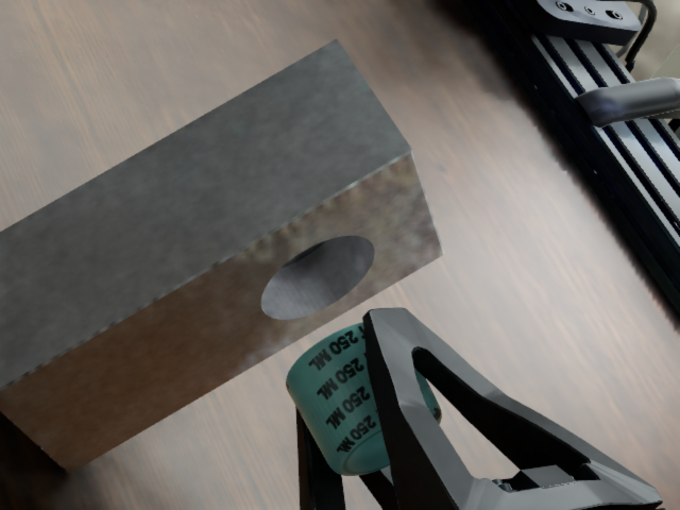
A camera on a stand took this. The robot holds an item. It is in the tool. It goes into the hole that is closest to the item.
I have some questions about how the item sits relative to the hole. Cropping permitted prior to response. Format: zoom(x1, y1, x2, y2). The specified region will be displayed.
zoom(130, 160, 470, 500)
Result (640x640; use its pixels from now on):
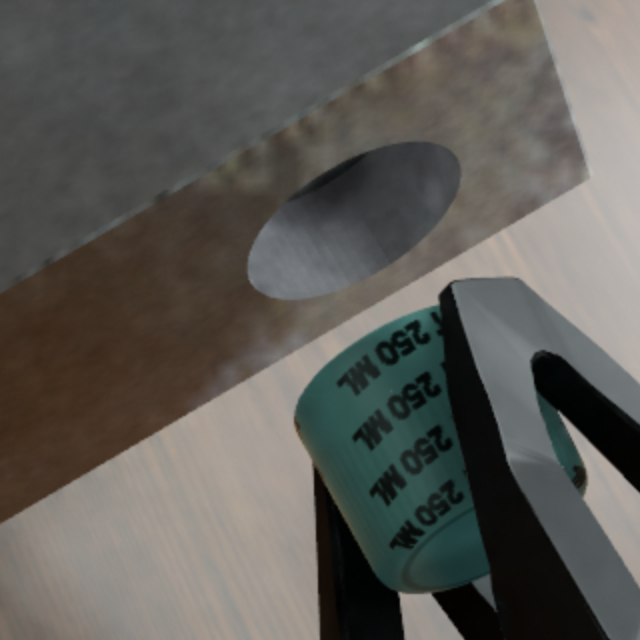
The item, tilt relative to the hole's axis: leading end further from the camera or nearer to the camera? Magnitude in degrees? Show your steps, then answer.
Leading end at [398, 365]
20 mm back along its center line: [462, 485]
If it were straight, that would be at [467, 480]
The difference has a component of 1.5 px further from the camera
At about 2.86 px/mm, that's 1.5 / 2.86 = 0.5 mm
Its rear end leans asin(0.5 / 20) = 1° that way, so its leading end points nearer to the camera
Answer: nearer, 1°
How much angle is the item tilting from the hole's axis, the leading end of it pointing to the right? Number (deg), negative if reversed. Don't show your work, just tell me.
3
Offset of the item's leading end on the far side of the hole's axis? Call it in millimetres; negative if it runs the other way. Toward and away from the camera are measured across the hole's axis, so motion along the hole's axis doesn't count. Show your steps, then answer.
Leading end at [398, 365], hole at [355, 222]
Gap along the axis ≈ 22.1 mm
Pushed straight in, it lands at [325, 244]
Its miss has a component of 4.1 px further from the camera
Scale that way ≈ 3.31 px/mm
Offset = 4.1 / 3.31 = 1.2 mm
Answer: 1.2
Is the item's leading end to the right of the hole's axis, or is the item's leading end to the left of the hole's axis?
left
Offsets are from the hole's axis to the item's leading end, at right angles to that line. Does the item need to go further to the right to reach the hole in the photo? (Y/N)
Y
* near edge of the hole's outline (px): [325, 171]
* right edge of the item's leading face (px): [503, 308]
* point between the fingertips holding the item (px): [422, 376]
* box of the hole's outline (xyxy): [247, 141, 461, 299]
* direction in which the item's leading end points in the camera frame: [-0.43, -0.78, 0.45]
